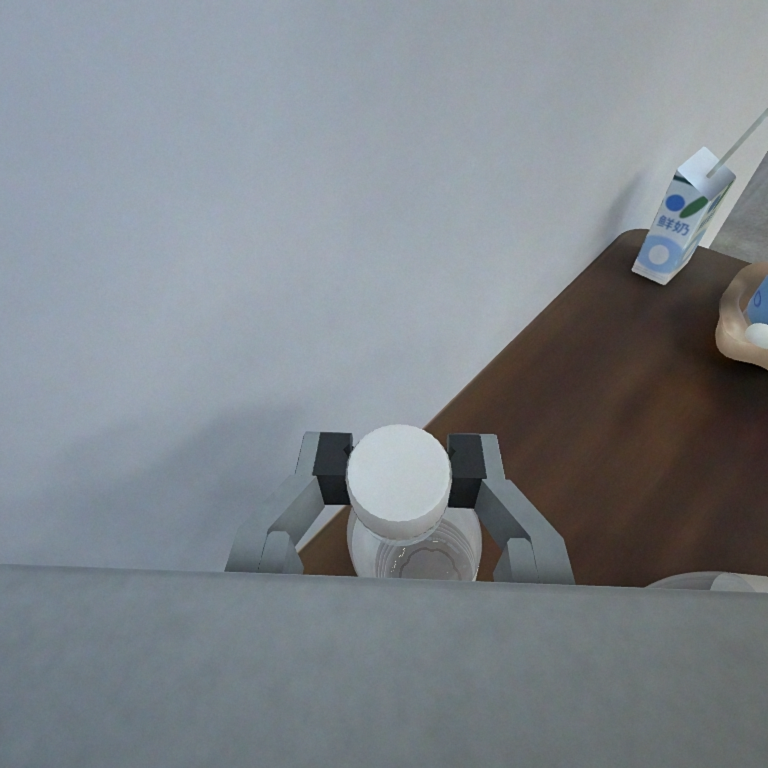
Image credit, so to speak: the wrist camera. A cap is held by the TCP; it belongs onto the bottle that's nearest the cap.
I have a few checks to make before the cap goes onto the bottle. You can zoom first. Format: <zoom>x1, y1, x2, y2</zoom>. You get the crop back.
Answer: <zoom>270, 450, 480, 660</zoom>
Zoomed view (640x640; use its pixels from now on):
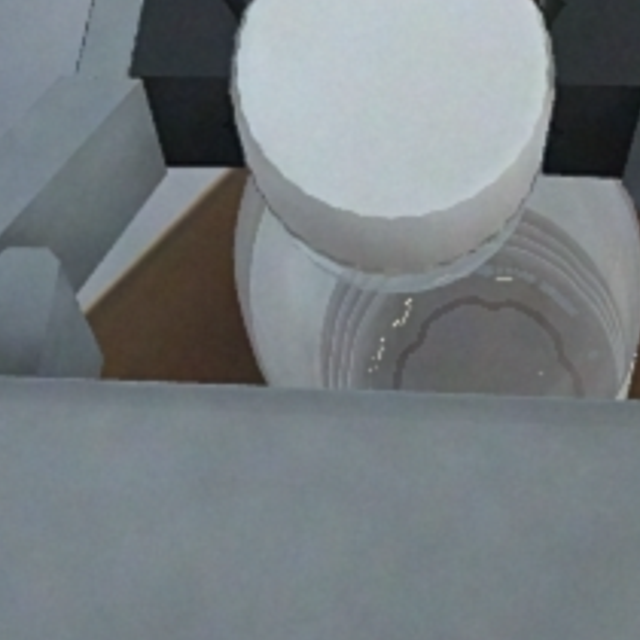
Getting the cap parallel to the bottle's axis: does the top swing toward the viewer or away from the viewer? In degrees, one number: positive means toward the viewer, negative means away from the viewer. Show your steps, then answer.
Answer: Bottom at (393, 124)
10 mm back along its center line: (392, 90)
If it were straight, that would be at (381, 89)
The difference has a component of 4.0 px toward the viewer
At about 9.67 px/mm, that's 4.0 / 9.67 = 0.4 mm
Its top leans asin(0.4 / 10) = 2° that way, so its bottom points away from the viewer
Final answer: -2
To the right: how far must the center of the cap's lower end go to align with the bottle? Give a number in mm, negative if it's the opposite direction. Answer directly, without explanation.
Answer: -0.4
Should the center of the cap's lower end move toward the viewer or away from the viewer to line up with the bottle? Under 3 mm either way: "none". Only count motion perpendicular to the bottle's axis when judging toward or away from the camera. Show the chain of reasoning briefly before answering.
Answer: Bottom at (393, 124), bottle at (396, 143)
Gap along the axis ≈ 18.3 mm
Pushed straight on, it lands at (412, 177)
Its miss has a component of 37.8 px toward the viewer
Scale that way ≈ 8.33 px/mm
Offset = 37.8 / 8.33 = 4.5 mm
Final answer: away
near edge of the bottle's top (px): (444, 278)
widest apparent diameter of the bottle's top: 276 px
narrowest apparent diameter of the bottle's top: 262 px
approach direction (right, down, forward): [0.15, 0.56, 0.82]
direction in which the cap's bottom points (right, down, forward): [0.05, 0.56, 0.83]
